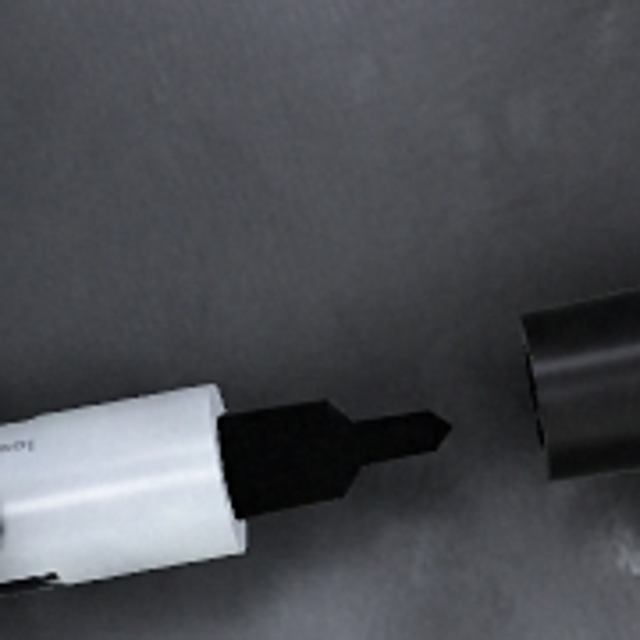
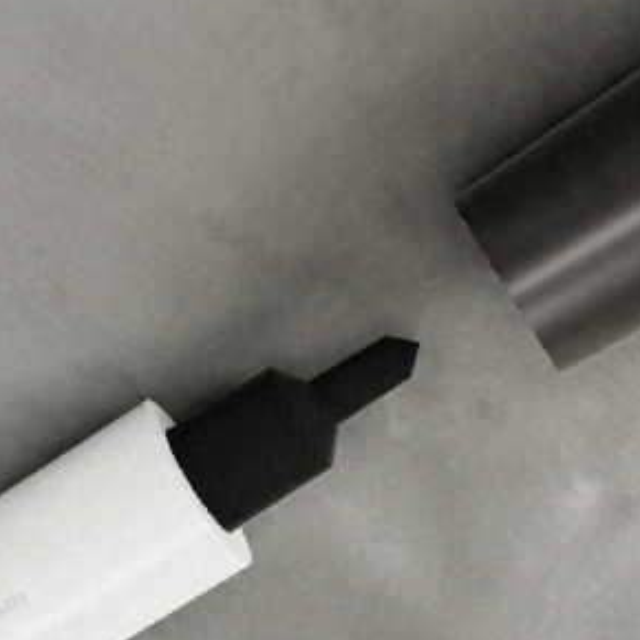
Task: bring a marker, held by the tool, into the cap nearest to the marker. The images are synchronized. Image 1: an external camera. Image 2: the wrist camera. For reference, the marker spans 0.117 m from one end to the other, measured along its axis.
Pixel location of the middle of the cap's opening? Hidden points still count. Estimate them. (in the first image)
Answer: [534, 398]
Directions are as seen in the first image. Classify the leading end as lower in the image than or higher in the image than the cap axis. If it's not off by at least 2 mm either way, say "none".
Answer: none
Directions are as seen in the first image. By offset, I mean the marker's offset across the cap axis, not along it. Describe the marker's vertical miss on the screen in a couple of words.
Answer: Too far down
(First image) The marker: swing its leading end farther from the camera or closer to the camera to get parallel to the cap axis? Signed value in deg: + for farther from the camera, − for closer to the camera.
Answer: -0.6
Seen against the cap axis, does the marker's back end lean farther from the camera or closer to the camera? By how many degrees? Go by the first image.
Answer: 0.6° closer
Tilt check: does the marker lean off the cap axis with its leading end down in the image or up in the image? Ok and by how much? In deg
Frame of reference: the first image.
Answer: 0.1° up
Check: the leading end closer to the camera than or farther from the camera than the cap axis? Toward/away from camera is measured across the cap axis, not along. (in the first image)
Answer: Farther
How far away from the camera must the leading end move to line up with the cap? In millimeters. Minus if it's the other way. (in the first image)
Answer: -1
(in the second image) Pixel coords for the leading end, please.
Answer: [420, 342]
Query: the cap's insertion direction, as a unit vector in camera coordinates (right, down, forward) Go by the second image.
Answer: [0.83, -0.52, -0.22]
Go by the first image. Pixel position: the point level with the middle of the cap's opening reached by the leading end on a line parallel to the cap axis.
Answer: [536, 411]
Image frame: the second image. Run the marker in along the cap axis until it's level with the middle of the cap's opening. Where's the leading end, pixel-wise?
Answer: [506, 289]
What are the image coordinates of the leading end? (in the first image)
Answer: [453, 426]
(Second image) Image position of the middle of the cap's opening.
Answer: [505, 288]
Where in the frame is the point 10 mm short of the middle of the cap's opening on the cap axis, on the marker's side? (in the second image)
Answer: [395, 356]
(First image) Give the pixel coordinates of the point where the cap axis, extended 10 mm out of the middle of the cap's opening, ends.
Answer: [428, 417]
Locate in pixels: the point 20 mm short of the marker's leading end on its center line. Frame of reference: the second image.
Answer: [209, 475]
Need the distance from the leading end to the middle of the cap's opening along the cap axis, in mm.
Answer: 8
